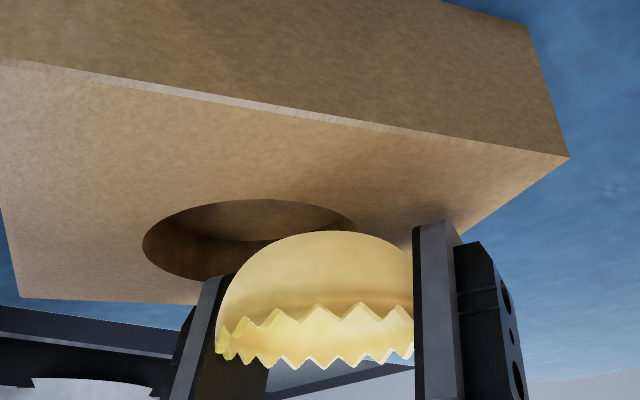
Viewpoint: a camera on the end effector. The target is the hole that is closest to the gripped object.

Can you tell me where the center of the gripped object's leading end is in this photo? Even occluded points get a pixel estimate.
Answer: x=325, y=251

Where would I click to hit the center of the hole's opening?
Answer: x=255, y=249

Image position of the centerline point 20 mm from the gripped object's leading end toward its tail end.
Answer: x=330, y=342

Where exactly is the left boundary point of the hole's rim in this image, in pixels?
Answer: x=145, y=255

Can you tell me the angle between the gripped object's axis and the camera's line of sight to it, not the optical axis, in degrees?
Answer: 69°

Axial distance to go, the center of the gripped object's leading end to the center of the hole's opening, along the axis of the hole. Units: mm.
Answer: 2.9 mm

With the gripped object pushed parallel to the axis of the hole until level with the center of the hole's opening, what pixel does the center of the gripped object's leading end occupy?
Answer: x=324, y=239

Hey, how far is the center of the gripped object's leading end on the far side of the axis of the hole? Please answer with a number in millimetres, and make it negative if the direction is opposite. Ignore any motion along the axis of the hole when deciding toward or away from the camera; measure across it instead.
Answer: -3.6

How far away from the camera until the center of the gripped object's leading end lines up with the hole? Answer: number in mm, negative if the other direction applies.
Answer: 3.6

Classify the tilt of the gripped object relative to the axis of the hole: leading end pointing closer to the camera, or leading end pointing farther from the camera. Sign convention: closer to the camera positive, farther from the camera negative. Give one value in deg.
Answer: 1

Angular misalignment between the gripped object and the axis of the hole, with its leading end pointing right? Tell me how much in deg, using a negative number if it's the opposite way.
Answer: 2
